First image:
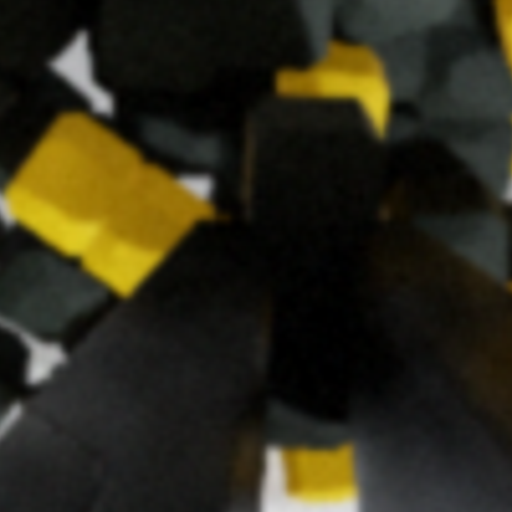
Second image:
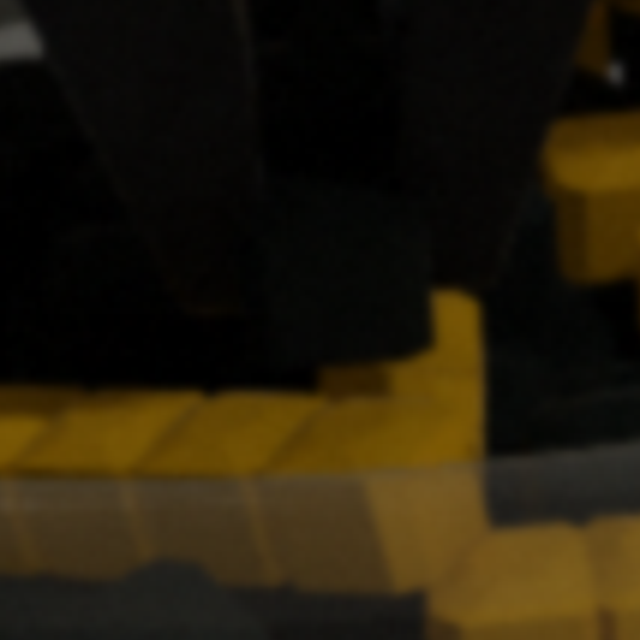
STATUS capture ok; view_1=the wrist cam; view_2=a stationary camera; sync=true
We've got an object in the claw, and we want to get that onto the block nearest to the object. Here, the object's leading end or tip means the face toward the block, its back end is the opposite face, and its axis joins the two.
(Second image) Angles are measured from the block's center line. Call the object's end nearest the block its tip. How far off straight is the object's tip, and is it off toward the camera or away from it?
7°, toward the camera

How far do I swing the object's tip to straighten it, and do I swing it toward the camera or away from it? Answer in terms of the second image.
7°, away from the camera

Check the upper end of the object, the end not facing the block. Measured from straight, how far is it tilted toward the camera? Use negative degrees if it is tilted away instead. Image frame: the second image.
-7°

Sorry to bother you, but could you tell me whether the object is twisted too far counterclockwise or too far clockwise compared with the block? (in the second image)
Counterclockwise

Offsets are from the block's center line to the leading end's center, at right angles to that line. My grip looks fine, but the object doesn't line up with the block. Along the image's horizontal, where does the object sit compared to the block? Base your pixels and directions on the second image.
To the left of it.

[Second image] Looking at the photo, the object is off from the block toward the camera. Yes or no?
Yes

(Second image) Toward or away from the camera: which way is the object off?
Toward the camera

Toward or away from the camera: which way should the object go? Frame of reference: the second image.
Away from the camera

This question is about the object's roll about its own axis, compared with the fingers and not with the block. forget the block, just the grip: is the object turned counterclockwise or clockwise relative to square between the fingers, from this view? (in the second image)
clockwise

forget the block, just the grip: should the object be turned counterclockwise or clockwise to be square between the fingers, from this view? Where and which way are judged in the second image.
counterclockwise
